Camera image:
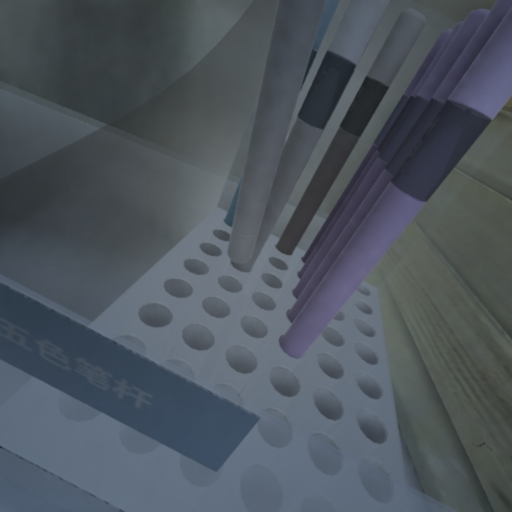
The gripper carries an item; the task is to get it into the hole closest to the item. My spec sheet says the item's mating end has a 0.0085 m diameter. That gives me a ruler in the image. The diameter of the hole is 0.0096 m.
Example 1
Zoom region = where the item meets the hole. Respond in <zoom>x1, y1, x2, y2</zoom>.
<zoom>180, 160, 330, 310</zoom>
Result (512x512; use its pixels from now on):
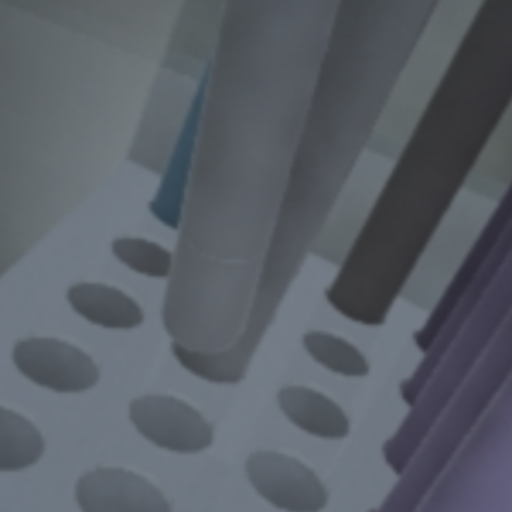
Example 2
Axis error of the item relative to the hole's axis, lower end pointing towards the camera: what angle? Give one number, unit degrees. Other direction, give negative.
-13
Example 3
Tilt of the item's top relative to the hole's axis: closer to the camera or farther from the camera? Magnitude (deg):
Closer, 13°
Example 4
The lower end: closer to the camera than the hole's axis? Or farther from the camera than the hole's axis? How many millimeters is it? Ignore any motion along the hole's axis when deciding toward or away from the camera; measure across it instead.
Farther, 1.9 mm
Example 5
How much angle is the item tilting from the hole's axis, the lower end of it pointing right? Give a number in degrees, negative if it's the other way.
7
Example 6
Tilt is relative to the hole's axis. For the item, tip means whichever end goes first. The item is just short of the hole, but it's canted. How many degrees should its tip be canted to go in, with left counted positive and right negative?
+7°
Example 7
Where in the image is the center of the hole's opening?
(172, 419)
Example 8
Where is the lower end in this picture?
(201, 326)
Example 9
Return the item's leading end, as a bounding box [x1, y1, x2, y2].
[159, 297, 242, 358]
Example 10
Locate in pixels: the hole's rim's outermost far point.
(184, 393)
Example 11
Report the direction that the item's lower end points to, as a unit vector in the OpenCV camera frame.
[-0.21, 0.68, 0.71]
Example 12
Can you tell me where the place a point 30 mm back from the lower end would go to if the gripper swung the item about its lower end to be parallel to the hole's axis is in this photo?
(322, 61)
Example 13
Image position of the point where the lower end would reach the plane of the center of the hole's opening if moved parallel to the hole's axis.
(165, 403)
